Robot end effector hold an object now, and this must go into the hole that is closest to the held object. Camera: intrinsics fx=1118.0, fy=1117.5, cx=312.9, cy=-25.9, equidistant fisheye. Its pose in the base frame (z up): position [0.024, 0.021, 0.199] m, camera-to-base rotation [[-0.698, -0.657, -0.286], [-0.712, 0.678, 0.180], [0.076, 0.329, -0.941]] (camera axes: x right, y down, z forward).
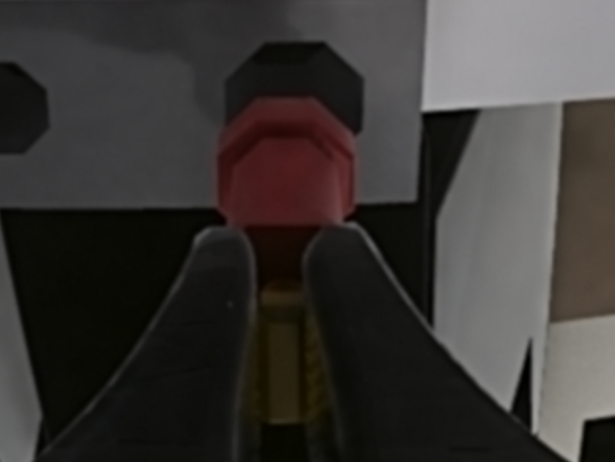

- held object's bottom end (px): (286, 156)
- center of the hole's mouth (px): (294, 106)
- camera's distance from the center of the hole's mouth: 17.2 cm
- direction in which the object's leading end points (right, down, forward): [-0.02, -0.25, 0.97]
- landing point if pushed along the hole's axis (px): (281, 117)
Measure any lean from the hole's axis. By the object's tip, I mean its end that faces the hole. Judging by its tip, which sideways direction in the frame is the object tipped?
Right
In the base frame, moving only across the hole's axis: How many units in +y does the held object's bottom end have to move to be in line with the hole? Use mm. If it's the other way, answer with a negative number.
-2.8
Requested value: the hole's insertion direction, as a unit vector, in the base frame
[0.00, 0.00, -1.00]
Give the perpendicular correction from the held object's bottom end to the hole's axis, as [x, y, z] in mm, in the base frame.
[0.0, -2.8, 0.0]
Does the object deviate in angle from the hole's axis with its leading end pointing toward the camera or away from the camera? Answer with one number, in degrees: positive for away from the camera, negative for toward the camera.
+5
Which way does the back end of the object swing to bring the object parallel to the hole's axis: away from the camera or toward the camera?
away
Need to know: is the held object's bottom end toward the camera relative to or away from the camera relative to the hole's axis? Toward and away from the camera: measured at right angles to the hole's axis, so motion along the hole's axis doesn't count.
away
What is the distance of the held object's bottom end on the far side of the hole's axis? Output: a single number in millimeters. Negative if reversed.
+1.7
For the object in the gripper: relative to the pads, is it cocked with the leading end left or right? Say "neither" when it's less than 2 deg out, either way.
neither
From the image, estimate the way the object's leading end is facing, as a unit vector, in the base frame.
[-0.10, 0.02, -0.99]
